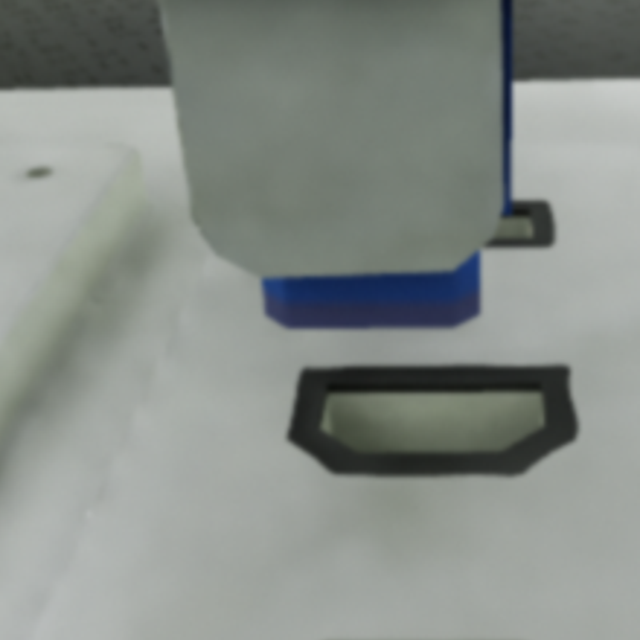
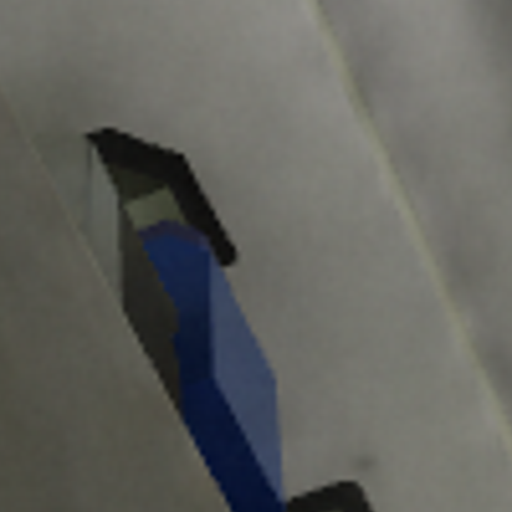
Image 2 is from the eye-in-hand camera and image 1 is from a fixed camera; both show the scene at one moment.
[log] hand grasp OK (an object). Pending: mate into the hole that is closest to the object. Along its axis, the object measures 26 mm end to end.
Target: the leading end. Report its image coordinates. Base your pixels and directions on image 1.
(374, 303)
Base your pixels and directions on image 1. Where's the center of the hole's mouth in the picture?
(431, 416)
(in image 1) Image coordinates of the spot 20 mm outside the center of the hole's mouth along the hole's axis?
(422, 192)
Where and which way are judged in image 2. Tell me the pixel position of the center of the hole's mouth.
(67, 237)
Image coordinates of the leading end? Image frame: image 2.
(111, 289)
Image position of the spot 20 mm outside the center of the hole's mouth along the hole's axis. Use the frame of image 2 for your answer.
(58, 377)
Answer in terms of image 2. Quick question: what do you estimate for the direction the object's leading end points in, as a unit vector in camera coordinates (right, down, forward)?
[0.01, -0.46, 0.89]
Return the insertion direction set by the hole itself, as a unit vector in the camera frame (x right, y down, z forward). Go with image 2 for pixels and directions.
[0.00, -0.46, 0.89]
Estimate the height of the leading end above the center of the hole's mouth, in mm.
10.6
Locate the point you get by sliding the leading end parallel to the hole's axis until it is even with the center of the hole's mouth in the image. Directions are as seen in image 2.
(113, 218)
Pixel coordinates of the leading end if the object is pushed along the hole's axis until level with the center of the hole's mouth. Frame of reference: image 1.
(381, 416)
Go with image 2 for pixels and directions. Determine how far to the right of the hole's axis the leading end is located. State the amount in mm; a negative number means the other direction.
3.6
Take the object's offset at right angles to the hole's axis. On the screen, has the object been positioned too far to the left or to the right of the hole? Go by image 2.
It has been positioned too far to the right.
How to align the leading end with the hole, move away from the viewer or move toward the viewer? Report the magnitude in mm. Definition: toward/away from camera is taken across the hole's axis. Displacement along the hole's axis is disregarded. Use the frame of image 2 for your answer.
1.9 mm away
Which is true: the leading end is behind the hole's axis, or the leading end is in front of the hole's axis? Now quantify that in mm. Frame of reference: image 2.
1.9 mm in front
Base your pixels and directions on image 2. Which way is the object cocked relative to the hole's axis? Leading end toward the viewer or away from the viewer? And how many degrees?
0°
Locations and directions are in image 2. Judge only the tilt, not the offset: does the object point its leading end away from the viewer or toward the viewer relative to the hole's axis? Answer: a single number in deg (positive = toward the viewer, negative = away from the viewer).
0
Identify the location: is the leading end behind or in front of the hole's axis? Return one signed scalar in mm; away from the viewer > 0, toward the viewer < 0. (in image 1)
0.3
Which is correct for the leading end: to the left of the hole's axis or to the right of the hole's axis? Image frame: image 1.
Left
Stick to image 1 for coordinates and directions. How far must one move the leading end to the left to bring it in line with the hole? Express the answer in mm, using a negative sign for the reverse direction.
-4.1
